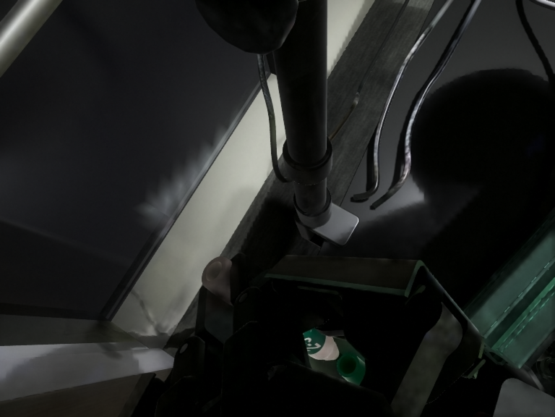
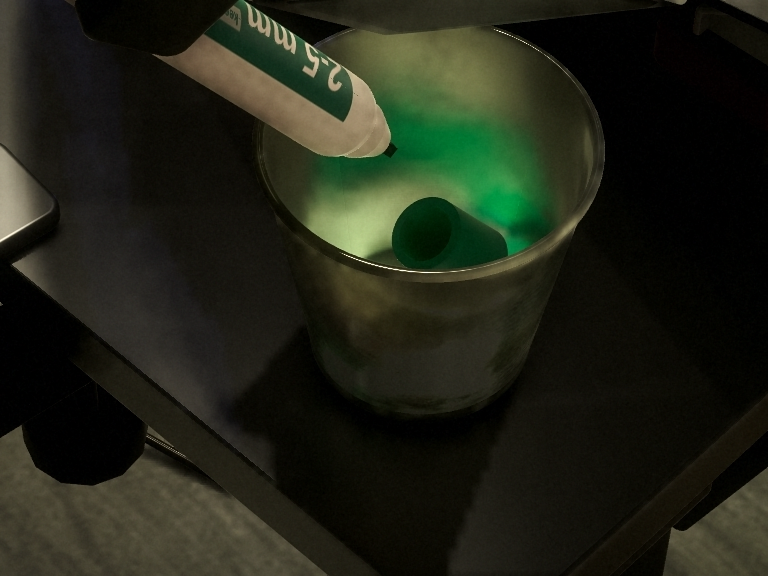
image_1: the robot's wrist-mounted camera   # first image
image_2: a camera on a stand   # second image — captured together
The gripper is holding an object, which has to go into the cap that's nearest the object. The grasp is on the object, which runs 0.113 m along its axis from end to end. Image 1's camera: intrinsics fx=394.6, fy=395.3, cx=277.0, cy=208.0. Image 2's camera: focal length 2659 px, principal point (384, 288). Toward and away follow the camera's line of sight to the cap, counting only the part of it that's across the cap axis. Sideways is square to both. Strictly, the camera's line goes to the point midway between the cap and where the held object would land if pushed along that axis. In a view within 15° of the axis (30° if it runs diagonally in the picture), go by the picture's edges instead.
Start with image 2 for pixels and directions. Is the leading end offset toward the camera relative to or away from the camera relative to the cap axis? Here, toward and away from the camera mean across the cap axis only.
Toward

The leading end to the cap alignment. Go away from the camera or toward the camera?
Away

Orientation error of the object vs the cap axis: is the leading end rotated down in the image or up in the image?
Up

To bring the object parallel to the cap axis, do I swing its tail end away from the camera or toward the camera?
Away

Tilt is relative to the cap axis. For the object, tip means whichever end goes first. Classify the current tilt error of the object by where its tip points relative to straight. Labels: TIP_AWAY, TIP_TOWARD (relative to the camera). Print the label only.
TIP_AWAY

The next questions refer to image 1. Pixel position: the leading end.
(339, 356)

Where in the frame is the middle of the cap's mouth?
(347, 364)

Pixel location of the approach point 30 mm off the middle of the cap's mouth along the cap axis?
(327, 347)

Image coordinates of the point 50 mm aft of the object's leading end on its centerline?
(294, 325)

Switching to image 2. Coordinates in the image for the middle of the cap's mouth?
(425, 233)

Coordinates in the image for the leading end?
(389, 147)

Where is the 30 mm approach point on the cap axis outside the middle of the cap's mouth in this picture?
(354, 183)

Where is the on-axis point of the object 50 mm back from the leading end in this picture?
(260, 65)

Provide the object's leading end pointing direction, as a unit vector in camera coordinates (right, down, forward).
[0.48, 0.26, 0.84]

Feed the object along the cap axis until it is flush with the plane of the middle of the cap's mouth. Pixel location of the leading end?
(455, 197)

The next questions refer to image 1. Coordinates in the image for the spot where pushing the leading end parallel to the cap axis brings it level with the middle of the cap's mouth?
(358, 372)

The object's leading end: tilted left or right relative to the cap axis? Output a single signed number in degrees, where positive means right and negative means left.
4
